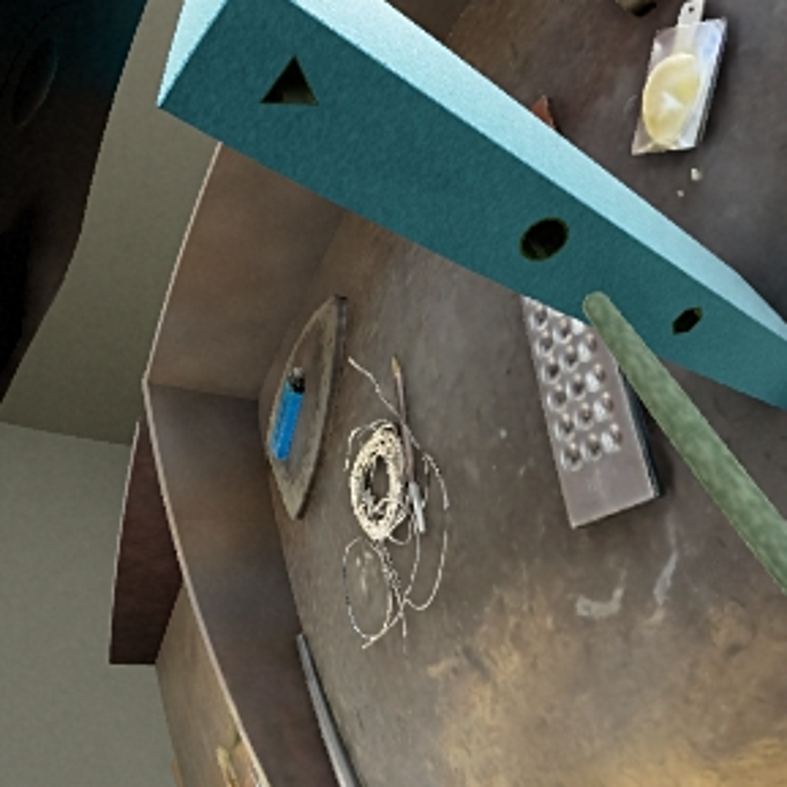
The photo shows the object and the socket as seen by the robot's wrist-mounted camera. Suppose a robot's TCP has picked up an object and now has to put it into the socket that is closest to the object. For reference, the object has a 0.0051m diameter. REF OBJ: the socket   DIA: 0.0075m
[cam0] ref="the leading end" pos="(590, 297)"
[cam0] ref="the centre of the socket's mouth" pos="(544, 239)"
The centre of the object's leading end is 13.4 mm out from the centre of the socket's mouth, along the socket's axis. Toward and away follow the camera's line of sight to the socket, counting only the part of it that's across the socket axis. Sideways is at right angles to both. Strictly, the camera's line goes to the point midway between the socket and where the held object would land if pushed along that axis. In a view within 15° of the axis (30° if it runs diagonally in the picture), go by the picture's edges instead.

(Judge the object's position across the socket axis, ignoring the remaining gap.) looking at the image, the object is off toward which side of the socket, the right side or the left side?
the right side
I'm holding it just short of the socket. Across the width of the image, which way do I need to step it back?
To the left.
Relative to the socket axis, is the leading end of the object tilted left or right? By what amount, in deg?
0 deg
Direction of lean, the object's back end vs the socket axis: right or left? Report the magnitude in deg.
0 deg
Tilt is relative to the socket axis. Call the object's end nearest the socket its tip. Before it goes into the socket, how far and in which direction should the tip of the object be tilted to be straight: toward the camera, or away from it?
3° away from the camera
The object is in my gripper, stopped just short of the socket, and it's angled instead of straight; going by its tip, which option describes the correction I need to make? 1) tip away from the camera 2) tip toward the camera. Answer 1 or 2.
1
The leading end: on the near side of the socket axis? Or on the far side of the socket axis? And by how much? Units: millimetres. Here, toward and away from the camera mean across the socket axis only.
2.0 mm to the far side
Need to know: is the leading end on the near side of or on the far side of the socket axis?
Far side
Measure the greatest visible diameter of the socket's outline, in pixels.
47
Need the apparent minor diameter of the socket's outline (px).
33
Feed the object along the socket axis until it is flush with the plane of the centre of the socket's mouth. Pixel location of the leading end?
(553, 244)
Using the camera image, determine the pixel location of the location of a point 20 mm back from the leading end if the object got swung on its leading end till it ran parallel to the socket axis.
(661, 395)
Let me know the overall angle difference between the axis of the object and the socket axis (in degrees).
3
